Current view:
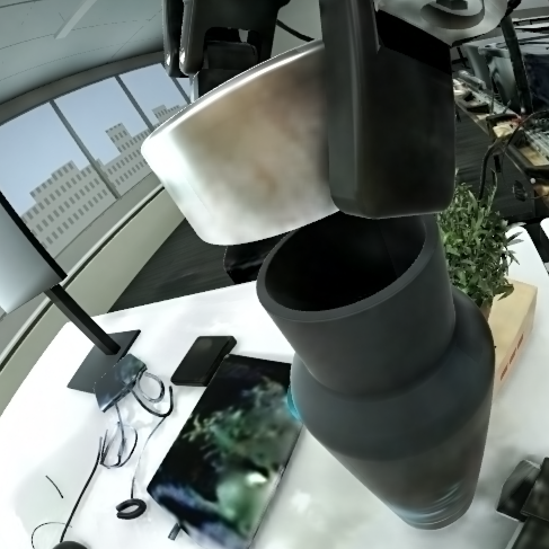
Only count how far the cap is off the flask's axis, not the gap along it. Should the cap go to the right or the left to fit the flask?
It should go to the left.
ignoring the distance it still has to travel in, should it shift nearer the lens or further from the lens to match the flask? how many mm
nearer the lens, 2 mm
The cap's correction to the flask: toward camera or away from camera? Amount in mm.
Toward camera, 2 mm.
